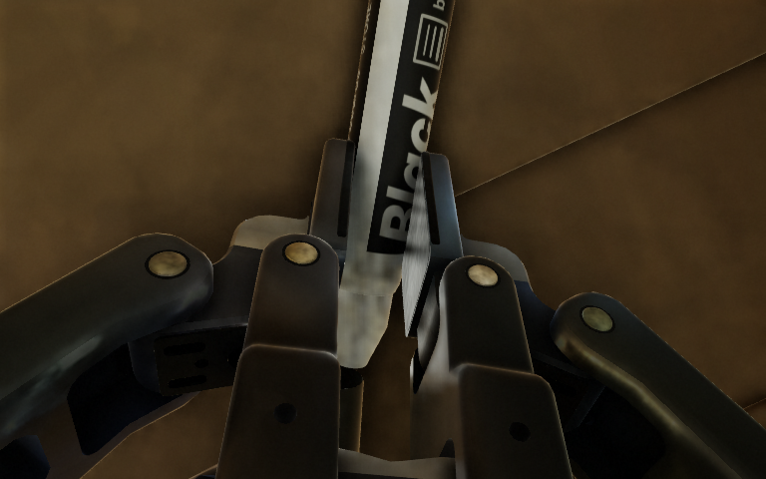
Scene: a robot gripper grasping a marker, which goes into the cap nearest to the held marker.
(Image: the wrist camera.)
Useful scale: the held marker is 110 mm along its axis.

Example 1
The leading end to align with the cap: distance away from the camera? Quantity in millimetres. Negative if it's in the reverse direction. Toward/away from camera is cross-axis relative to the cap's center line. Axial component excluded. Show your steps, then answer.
Leading end at (350, 361), cap at (331, 376)
Gap along the axis ≈ 3.2 mm
Pushed straight in, it lands at (348, 373)
Its miss has a component of 4.5 px away from the camera
Scale that way ≈ 1.71 px/mm
Offset = 4.5 / 1.71 = 2.6 mm
=> -2.6
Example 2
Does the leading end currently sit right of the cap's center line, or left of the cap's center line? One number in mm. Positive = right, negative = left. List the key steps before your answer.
Leading end at (350, 361), cap at (331, 376)
Gap along the axis ≈ 3.2 mm
Pushed straight in, it lands at (348, 373)
Its miss has a component of 16.2 px right
Scale that way ≈ 4.24 px/mm
Offset = 16.2 / 4.24 = 3.8 mm
=> 3.8
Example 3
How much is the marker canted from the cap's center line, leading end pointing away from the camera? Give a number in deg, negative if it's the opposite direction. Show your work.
If it were straight, the marker would be seen about 68° from end-on
It's seen about 68° from end-on
Its back end leans 68 - 68 = 0°
=> 0
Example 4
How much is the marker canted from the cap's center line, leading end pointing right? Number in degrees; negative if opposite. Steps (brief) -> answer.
Leading end at (350, 361)
50 mm back along its center line: (386, 151)
If it were straight, that would be at (382, 150)
The difference has a component of 3.5 px right
At about 4.48 px/mm, that's 3.5 / 4.48 = 0.8 mm
Its back end leans asin(0.8 / 50) = 1° that way, so its leading end points left
=> -1
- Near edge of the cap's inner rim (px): (328, 389)
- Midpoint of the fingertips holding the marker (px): (379, 184)
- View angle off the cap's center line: 67 deg
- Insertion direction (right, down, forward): [-0.15, 0.98, 0.16]
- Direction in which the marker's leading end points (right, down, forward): [-0.17, 0.97, 0.17]
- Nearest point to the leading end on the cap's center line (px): (333, 363)
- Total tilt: 1 deg
